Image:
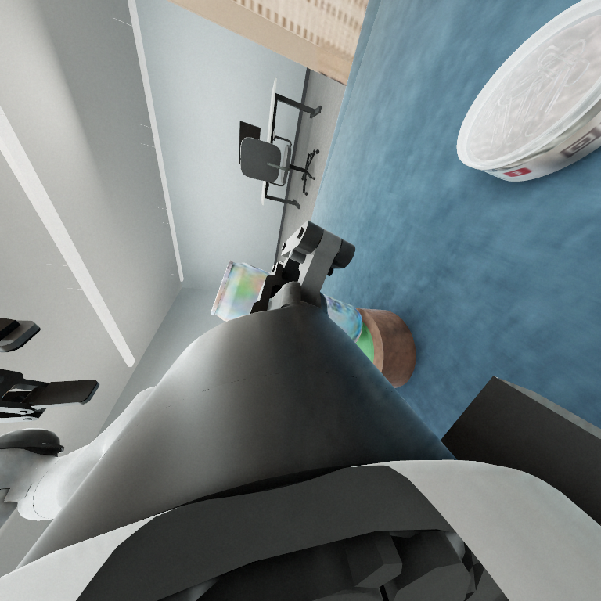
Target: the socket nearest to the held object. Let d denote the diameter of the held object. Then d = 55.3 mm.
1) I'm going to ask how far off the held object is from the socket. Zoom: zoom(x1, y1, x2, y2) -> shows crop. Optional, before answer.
zoom(200, 210, 460, 470)
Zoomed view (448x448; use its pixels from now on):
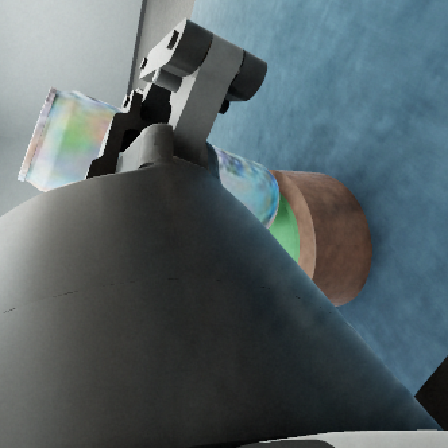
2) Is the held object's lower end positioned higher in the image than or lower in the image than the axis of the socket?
higher
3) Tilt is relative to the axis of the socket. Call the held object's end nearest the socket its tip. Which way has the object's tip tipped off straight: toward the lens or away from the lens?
Away from the lens, by 10.4°.
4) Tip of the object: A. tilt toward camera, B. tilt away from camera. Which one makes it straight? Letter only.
A
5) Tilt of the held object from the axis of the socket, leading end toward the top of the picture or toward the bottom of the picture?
down
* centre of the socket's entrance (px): (265, 236)
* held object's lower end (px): (252, 203)
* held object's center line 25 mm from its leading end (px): (224, 194)
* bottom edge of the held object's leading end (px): (247, 239)
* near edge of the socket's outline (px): (294, 239)
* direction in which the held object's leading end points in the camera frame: [0.86, 0.31, 0.40]
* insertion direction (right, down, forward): [0.95, 0.07, 0.29]
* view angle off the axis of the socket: 56.2°
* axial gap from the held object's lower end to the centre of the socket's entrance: 8.3 mm
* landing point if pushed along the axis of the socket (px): (262, 203)
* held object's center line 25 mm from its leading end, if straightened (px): (220, 202)
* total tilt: 15.9°
